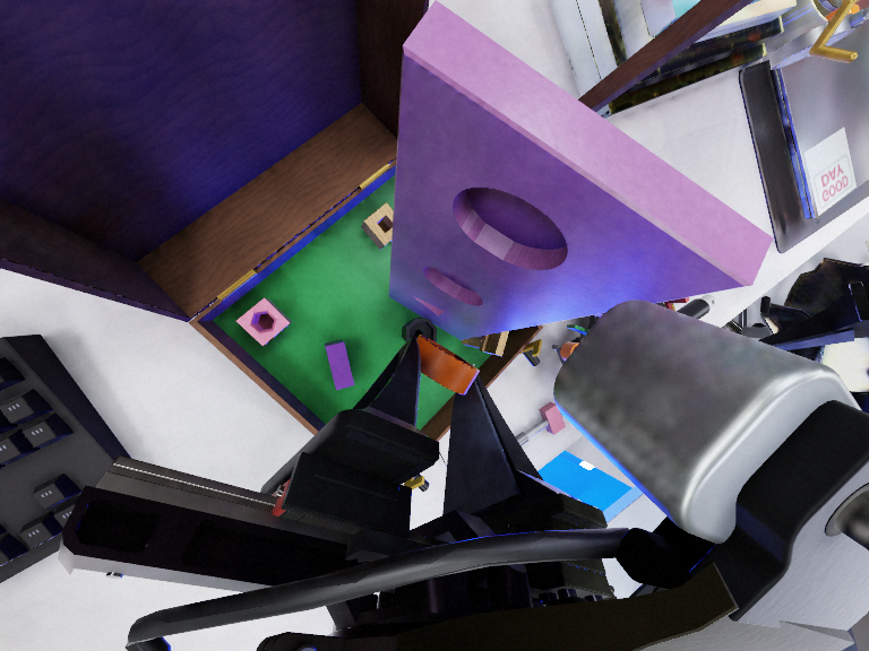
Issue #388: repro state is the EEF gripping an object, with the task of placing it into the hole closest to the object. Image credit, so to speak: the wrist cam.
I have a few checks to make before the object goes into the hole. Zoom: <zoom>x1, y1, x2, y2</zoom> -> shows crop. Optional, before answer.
<zoom>400, 240, 590, 430</zoom>
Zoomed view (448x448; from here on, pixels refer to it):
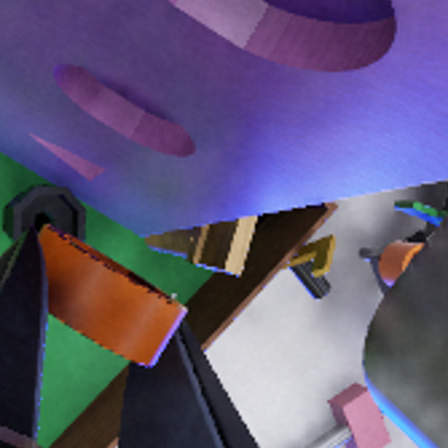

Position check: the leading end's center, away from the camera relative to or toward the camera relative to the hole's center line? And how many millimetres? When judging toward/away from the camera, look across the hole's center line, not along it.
8.3 mm toward

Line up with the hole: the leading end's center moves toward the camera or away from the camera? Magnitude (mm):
8.3 mm away

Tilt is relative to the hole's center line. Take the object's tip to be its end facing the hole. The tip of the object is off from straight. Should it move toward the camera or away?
away

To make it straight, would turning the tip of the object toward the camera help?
No

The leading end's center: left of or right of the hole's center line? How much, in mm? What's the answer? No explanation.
15.0 mm right

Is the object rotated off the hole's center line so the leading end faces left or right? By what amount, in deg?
1° right

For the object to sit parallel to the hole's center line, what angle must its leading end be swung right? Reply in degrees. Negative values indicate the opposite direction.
-1

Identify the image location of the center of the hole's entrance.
[123, 112]

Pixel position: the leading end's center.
[116, 265]

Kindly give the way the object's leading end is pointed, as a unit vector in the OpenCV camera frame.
[0.52, -0.85, -0.01]

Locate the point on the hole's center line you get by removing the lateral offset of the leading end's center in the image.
[50, 232]

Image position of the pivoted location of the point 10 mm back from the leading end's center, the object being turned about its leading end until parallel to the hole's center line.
[90, 309]
